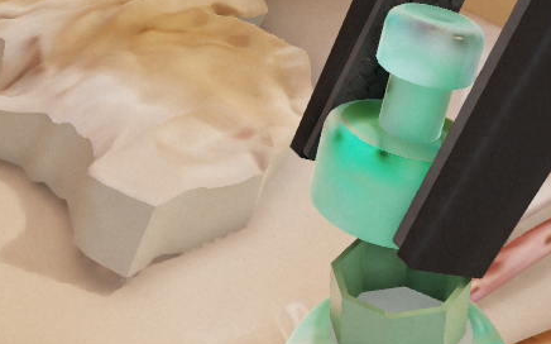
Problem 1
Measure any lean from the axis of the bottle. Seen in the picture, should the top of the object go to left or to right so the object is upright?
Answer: left
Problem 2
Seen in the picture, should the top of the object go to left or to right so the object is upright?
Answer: left
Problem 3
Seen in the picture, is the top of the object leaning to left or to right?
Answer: right
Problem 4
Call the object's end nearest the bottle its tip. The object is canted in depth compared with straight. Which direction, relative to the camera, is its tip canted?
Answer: Toward the camera
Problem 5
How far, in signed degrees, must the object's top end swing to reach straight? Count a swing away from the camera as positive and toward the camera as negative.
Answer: -7°
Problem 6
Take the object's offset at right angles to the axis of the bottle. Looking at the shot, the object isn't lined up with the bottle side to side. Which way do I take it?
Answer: Right
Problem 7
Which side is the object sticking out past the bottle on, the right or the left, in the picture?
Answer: left
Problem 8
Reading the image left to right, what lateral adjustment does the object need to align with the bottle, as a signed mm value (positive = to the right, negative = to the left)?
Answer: +3.4 mm
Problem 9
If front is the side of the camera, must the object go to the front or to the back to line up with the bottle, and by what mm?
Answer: To the front, 13.6 mm.
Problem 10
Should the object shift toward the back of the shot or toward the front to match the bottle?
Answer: Toward the front
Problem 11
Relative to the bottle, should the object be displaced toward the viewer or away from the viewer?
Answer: Toward the viewer
